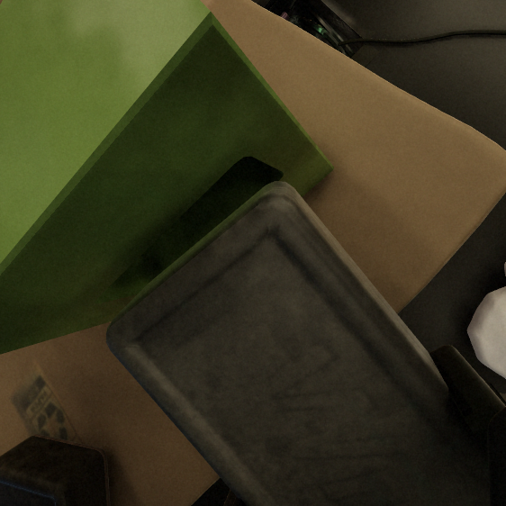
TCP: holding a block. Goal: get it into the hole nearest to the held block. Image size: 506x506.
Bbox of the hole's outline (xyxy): [90, 151, 285, 305]
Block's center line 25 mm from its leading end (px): (260, 325)
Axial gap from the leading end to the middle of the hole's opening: 5.6 mm
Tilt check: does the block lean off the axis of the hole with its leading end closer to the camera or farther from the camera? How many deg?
21 deg closer
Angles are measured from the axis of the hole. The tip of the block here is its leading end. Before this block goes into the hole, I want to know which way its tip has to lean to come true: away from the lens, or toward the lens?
Away from the lens
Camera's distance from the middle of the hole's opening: 9.6 cm
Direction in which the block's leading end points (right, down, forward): [-0.64, -0.77, -0.05]
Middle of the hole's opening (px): (193, 236)
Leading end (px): (193, 245)
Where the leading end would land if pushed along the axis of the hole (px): (180, 227)
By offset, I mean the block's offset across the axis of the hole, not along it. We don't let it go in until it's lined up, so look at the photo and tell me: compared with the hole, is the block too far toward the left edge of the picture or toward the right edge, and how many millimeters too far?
Toward the left edge, 1.3 mm
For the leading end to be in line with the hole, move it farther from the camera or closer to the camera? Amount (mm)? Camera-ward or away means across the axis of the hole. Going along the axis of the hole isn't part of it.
11.0 mm farther
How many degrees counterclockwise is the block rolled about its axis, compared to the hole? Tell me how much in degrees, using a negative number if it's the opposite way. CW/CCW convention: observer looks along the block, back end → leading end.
-3
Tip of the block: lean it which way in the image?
Right
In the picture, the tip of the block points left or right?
left
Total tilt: 22 deg
